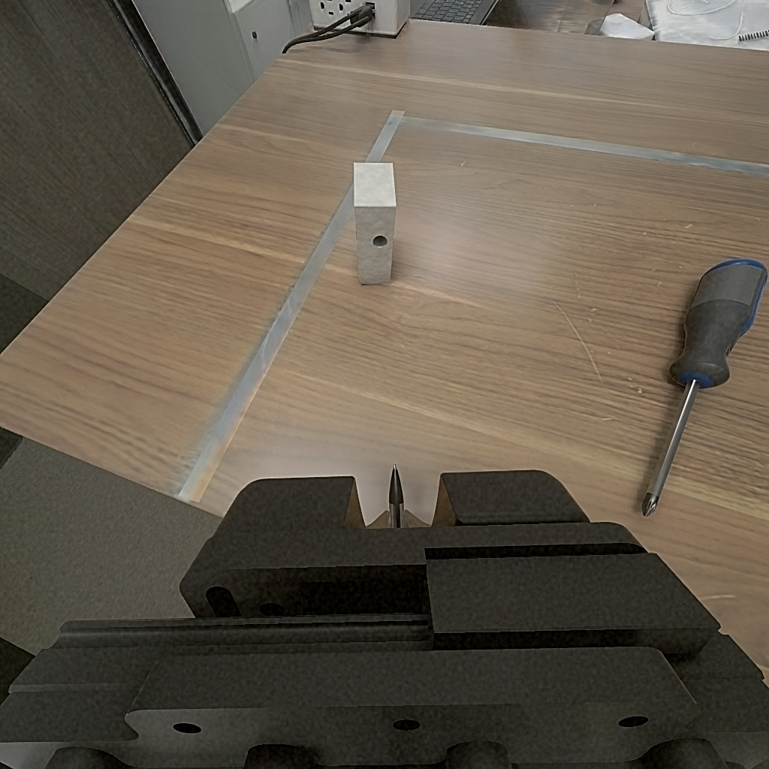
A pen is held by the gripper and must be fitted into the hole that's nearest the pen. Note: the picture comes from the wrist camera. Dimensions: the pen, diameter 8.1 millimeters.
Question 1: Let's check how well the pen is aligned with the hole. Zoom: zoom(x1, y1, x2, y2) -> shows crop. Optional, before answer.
zoom(170, 220, 610, 660)
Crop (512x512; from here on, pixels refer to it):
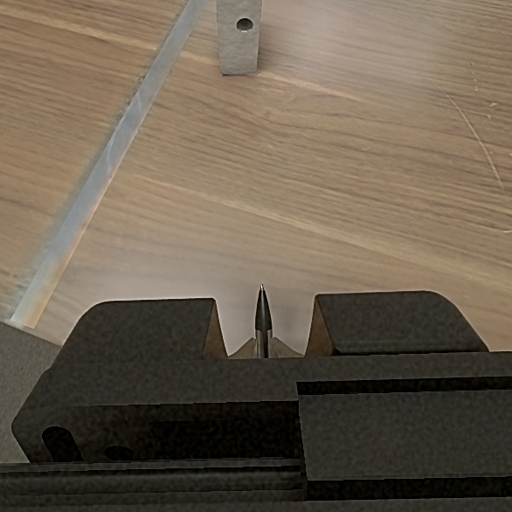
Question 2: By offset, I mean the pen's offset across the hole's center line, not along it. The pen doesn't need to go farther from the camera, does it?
No, it doesn't.
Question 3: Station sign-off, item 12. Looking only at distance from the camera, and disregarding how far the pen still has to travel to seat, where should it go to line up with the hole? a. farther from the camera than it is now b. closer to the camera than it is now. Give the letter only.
b
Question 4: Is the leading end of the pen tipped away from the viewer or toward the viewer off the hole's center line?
toward
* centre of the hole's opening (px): (244, 25)
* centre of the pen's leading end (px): (261, 283)
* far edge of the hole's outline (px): (245, 32)
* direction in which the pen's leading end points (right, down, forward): [-0.04, -0.99, 0.10]
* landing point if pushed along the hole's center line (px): (247, 28)
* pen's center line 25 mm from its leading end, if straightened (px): (265, 342)
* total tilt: 16 degrees
